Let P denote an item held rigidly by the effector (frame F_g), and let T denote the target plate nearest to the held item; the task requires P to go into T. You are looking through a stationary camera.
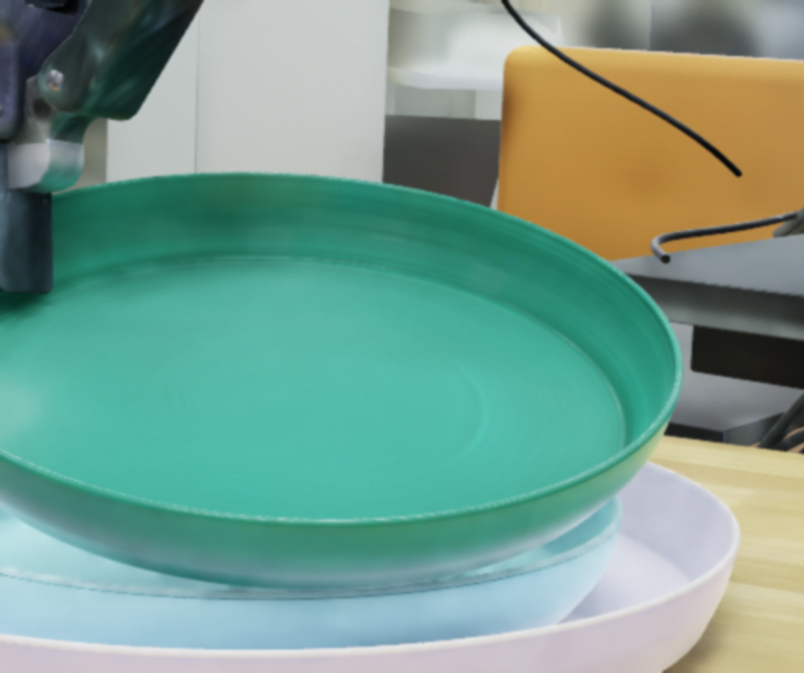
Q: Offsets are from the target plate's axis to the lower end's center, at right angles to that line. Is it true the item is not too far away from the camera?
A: Yes
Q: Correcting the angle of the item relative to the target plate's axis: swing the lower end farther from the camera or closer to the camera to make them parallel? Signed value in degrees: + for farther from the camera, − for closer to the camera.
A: -17
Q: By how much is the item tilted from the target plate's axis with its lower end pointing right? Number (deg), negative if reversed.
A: -1
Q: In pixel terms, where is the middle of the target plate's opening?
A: x=259, y=487
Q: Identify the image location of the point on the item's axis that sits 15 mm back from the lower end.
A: x=298, y=349
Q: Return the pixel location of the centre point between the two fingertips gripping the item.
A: x=1, y=293
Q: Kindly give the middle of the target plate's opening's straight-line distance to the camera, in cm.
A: 49.8 cm
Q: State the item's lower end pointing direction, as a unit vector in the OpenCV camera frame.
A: [-0.12, 0.89, 0.43]
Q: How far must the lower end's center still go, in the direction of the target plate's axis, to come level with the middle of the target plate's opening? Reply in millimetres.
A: 25.3 mm
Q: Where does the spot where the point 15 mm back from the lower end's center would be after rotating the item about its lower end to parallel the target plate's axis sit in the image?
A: x=297, y=343
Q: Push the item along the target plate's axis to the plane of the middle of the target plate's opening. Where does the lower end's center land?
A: x=291, y=505
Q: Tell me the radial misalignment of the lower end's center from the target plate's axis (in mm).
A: 18.9
